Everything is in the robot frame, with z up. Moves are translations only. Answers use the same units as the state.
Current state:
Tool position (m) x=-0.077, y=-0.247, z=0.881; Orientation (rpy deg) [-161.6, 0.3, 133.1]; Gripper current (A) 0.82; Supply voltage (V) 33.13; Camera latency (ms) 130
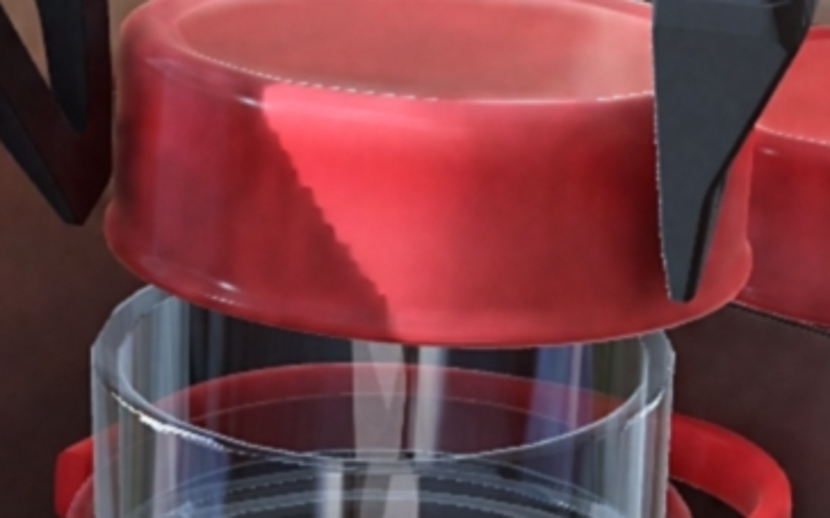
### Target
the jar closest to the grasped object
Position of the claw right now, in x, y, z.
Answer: x=-0.077, y=-0.247, z=0.881

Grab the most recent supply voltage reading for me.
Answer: 33.13 V

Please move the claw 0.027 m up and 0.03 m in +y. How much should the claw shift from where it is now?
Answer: x=0.000, y=0.030, z=0.027

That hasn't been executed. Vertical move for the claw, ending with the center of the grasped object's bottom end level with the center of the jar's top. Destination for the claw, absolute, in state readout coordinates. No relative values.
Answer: x=-0.077, y=-0.247, z=0.866
